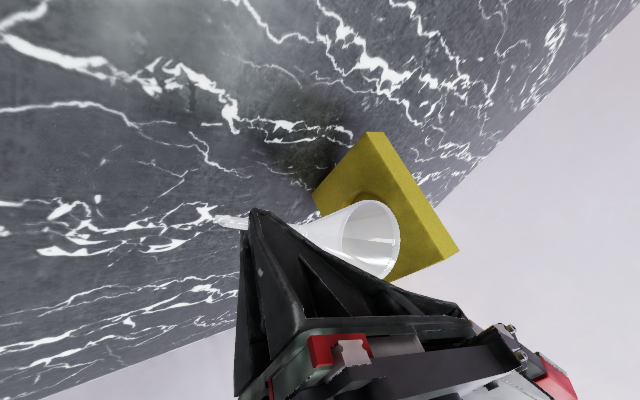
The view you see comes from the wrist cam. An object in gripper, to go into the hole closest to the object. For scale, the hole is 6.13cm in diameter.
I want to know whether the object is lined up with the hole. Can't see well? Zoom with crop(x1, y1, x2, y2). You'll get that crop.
crop(220, 90, 530, 400)
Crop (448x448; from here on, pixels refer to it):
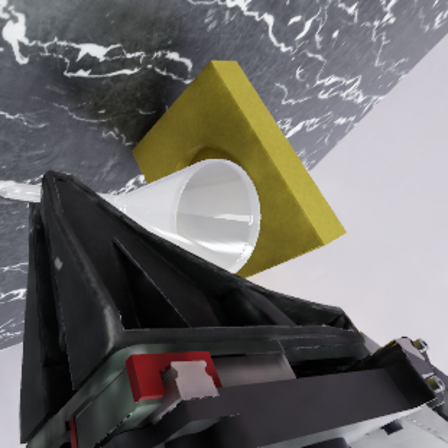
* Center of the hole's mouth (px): (210,200)
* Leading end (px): (212,217)
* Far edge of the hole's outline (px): (176,212)
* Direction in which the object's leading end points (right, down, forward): [0.82, 0.18, 0.54]
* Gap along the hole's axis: 11 mm
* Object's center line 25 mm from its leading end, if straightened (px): (177,230)
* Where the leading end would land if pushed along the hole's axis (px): (226,212)
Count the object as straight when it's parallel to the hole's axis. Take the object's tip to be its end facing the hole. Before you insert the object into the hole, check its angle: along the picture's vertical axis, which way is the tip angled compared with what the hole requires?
Down
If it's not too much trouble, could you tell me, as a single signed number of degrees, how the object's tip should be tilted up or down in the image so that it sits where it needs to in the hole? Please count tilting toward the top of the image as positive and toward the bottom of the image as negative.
+19°
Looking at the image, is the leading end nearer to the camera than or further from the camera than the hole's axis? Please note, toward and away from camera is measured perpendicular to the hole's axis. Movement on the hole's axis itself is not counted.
Nearer
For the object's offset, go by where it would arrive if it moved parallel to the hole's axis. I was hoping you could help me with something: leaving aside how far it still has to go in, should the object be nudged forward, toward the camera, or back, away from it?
back
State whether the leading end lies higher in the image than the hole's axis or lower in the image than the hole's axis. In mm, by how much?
9 mm lower
